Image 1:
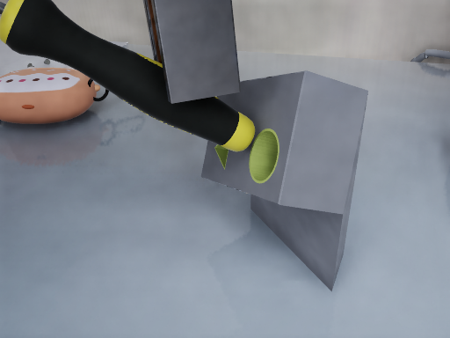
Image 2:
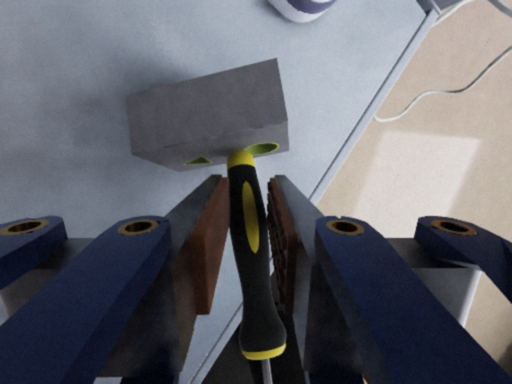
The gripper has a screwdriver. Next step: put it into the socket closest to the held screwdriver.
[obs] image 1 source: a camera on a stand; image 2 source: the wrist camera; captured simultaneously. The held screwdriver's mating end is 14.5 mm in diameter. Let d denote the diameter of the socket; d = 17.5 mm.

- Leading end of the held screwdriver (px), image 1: (248, 138)
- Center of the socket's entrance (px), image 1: (263, 155)
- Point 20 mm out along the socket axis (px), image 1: (211, 145)
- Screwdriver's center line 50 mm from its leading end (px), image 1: (122, 72)
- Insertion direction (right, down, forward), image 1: [0.89, 0.16, 0.44]
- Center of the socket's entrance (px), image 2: (260, 149)
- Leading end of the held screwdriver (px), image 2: (239, 153)
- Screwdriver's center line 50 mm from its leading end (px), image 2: (252, 258)
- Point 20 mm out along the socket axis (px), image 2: (266, 188)
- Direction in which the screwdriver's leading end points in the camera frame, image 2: [-0.13, -0.93, 0.35]
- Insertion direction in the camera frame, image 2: [-0.15, -0.98, 0.12]
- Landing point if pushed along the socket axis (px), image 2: (238, 150)
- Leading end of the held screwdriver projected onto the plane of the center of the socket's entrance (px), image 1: (252, 139)
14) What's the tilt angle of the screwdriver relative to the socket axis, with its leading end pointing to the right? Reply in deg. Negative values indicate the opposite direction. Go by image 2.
1
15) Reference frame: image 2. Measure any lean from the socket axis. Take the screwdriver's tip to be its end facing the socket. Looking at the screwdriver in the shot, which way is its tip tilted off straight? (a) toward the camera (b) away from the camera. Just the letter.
b
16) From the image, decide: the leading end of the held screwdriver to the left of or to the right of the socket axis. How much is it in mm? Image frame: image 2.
Left, 10.7 mm
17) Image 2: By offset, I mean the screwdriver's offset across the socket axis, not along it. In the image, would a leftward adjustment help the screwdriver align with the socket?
No
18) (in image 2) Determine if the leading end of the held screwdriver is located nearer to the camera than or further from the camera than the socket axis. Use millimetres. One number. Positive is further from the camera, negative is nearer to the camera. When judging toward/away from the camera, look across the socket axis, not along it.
-3.8
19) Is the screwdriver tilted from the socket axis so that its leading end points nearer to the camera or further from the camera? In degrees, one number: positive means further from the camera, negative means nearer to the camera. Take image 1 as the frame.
1
